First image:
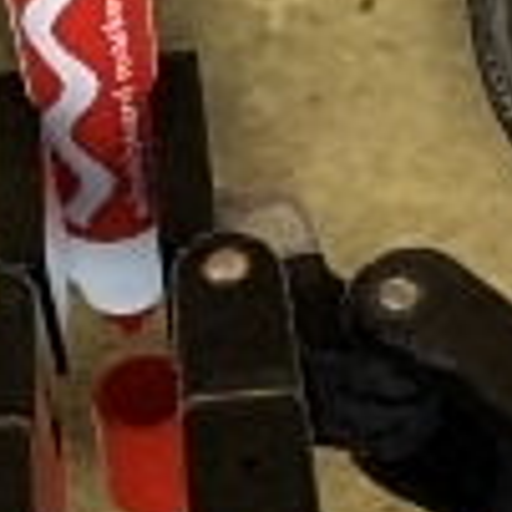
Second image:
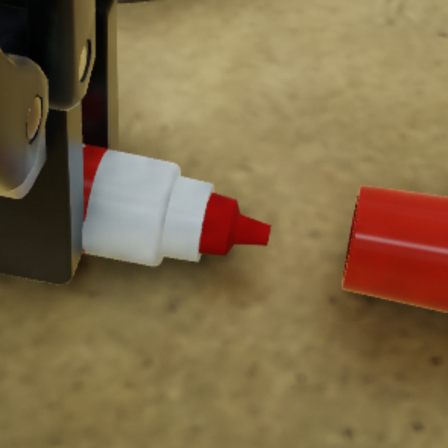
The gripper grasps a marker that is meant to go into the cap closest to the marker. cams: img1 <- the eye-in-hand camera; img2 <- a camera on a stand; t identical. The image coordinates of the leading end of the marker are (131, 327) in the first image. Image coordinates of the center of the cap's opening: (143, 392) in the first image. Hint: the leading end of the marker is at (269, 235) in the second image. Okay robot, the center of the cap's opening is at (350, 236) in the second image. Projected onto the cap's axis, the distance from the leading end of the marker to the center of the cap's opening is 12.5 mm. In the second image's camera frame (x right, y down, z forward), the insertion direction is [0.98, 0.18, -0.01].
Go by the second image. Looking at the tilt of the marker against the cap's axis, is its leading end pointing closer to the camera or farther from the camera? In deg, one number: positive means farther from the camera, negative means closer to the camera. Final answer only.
1
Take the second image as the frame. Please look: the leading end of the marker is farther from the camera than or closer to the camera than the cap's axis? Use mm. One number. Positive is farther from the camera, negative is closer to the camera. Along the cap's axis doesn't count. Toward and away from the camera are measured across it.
1.7
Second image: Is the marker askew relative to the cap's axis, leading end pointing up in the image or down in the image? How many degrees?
down, 1 deg
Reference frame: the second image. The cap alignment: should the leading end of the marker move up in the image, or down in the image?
up
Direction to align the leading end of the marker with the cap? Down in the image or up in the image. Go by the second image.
up
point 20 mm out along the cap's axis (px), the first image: (129, 305)
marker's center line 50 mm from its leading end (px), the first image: (90, 69)
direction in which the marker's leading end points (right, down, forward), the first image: [0.13, 0.71, 0.70]
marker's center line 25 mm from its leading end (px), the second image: (111, 204)
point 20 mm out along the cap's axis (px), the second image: (223, 213)
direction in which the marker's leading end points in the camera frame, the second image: [0.98, 0.19, 0.00]
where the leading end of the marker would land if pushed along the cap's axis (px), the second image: (348, 249)
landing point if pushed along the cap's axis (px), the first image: (140, 380)
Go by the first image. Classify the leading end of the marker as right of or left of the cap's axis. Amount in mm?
left, 0.2 mm
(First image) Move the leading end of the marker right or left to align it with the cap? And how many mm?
right, 0.2 mm
